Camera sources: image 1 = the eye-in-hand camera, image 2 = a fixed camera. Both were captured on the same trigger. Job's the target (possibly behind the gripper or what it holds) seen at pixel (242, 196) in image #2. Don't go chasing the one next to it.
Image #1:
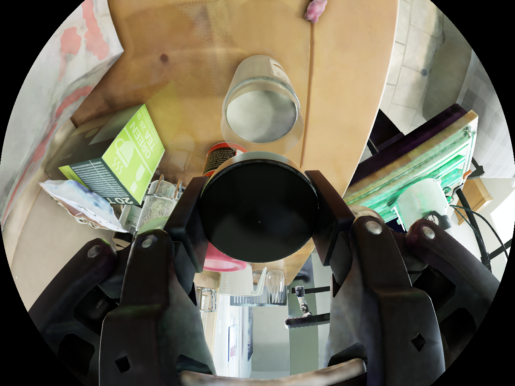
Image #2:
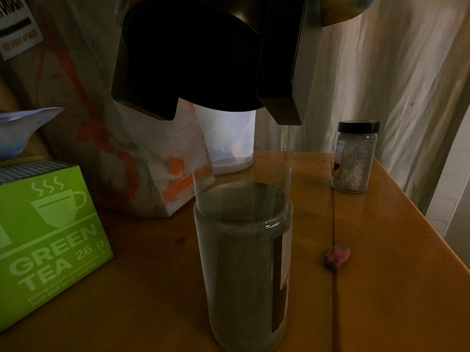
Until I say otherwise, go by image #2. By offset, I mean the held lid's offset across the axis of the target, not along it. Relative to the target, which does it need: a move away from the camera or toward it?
away

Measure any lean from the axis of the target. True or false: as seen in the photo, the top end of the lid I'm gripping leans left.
False

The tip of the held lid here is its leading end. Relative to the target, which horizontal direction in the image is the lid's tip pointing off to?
Left

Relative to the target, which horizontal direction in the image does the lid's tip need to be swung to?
Right

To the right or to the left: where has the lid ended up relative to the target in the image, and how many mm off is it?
To the left, 9.7 mm

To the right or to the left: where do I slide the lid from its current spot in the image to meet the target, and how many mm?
To the right, 9.7 mm

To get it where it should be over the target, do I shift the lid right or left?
right

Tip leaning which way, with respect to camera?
Toward the camera.

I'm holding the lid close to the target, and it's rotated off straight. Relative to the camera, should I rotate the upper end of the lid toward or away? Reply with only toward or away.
toward

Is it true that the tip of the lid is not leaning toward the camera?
No
